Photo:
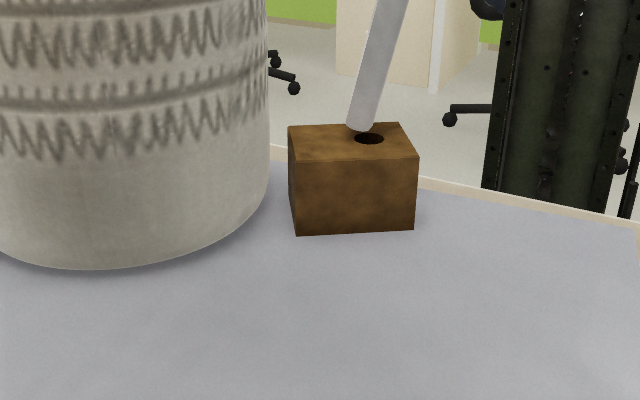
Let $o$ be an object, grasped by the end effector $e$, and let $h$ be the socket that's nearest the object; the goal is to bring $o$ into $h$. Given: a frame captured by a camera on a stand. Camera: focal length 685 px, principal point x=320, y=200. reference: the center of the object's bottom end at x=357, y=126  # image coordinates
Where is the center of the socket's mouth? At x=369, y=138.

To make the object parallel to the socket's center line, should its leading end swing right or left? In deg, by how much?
right, 12.5°
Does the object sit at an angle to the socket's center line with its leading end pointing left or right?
left
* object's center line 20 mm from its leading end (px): x=376, y=59
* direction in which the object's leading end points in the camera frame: [-0.22, 0.83, 0.51]
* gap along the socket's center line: 3 mm
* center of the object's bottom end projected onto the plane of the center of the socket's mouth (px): x=356, y=137
